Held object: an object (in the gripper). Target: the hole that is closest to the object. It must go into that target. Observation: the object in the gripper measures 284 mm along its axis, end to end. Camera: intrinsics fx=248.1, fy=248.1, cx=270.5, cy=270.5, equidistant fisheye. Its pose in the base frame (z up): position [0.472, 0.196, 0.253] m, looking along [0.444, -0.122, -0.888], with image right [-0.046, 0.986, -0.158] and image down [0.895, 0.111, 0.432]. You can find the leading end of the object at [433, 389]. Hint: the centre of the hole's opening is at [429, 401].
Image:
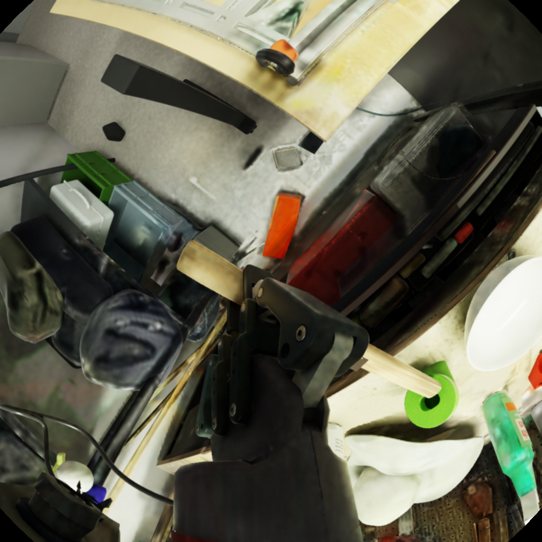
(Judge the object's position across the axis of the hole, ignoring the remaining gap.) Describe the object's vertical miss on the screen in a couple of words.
Too far up

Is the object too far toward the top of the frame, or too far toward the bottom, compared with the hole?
Too far toward the top

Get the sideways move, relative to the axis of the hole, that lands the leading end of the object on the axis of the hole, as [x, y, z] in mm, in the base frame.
[11.5, -3.3, 8.1]

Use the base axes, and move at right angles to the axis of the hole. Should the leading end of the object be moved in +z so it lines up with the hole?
yes

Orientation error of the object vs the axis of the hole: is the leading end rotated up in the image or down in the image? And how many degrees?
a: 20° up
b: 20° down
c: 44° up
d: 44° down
b

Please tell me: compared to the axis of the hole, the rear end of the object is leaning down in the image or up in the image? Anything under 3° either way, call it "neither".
up

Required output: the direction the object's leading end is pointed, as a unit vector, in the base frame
[0.48, 0.88, -0.05]

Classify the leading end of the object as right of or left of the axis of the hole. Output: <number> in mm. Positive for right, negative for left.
8

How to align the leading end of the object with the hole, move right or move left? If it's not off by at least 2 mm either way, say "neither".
left
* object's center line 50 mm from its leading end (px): [409, 378]
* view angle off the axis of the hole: 15°
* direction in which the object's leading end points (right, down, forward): [0.85, 0.51, 0.15]

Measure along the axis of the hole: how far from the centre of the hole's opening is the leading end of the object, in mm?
Hard to tell from nearly end-on: roughly 0 to 29 mm. A side view would settle it.
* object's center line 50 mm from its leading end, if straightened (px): [421, 391]
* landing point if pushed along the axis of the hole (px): [434, 389]
